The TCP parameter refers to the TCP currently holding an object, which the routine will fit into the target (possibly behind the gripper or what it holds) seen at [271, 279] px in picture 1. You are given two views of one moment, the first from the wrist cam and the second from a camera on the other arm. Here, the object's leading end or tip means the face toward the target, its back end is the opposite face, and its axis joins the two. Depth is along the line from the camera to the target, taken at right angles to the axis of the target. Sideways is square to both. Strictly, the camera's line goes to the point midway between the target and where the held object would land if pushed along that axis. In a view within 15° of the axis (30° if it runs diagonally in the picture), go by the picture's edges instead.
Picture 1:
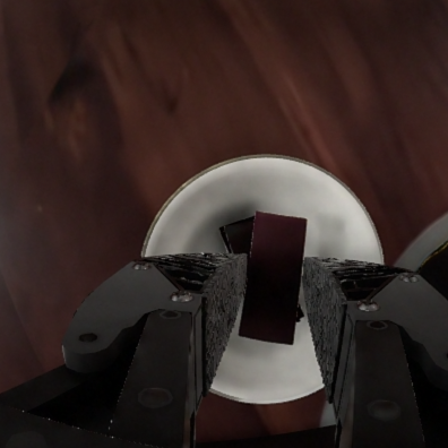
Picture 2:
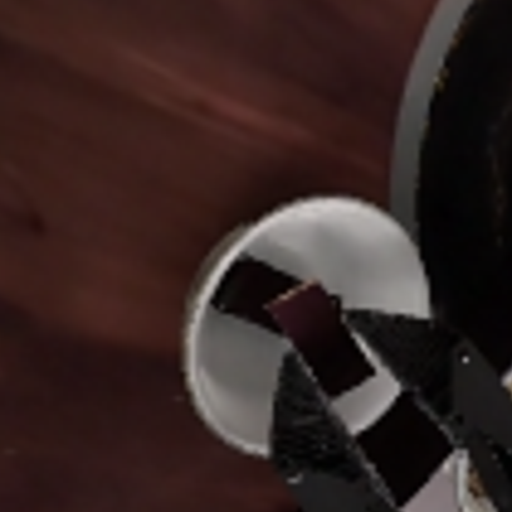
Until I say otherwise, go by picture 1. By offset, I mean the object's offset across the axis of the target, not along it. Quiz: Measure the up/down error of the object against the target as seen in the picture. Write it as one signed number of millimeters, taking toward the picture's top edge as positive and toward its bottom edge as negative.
+1.0 mm
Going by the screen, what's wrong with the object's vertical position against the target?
It's high
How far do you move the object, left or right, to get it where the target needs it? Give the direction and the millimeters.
1.0 mm right
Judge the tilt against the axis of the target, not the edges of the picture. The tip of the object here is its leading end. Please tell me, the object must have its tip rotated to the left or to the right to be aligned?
To the left.
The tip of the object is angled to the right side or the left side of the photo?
It is angled to the right side.
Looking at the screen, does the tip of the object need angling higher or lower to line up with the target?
Higher
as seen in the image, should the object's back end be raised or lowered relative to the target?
it should be lowered.
